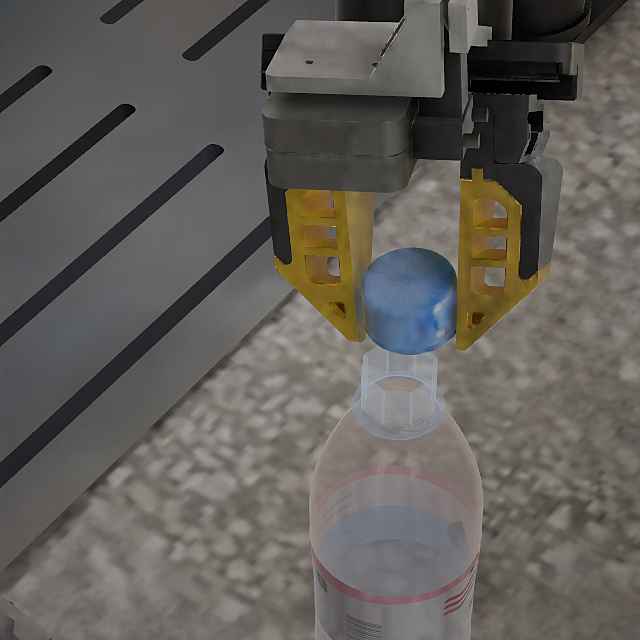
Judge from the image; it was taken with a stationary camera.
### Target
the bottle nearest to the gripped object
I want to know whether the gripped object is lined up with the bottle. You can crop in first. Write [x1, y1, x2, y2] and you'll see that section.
[320, 260, 540, 480]
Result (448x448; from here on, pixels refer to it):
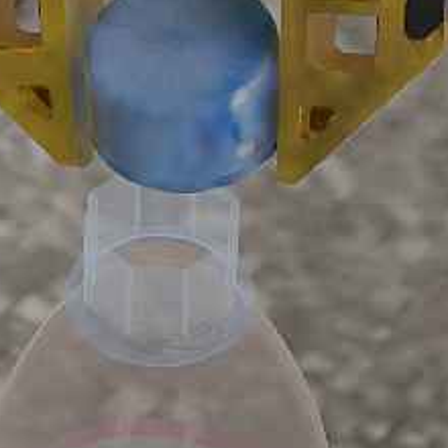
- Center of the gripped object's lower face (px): [190, 121]
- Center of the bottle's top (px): [162, 217]
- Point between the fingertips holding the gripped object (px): [186, 171]
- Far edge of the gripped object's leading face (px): [191, 48]
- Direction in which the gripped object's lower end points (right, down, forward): [0.11, 0.68, 0.73]
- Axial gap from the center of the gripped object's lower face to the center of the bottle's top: 23.6 mm
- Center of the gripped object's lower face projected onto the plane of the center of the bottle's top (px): [186, 224]
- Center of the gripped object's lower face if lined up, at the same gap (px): [165, 114]
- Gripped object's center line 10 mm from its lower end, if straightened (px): [191, 76]
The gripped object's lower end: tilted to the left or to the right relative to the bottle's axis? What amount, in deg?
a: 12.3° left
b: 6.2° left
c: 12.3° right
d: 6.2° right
d
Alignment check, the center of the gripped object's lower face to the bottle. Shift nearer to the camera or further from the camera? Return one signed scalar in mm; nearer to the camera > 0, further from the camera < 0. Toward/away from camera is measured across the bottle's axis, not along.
-1.3
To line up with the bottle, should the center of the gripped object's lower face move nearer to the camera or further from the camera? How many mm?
Further, 1.3 mm
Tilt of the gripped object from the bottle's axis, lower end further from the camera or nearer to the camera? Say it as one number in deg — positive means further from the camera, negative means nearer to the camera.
3.0
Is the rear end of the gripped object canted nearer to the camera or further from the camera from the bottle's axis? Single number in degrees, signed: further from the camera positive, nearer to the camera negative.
-3.0
